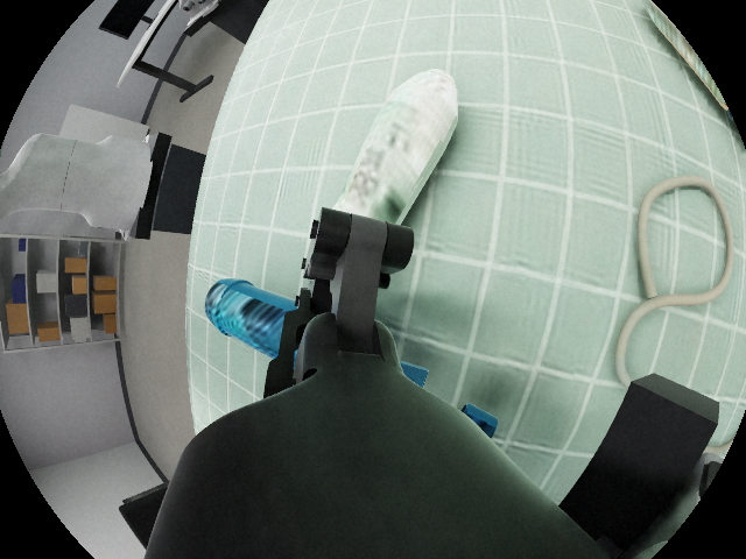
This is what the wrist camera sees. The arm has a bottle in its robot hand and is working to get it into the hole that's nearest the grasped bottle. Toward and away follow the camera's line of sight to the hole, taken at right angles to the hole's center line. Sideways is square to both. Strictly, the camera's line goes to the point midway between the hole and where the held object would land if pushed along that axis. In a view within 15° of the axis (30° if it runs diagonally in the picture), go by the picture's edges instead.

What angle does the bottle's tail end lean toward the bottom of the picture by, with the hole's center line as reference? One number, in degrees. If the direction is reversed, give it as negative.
10
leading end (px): [424, 382]
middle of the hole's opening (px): [458, 417]
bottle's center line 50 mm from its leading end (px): [339, 352]
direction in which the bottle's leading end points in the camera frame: [0.91, 0.24, -0.33]
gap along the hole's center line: 25 mm
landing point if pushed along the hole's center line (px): [467, 403]
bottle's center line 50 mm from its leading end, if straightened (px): [346, 338]
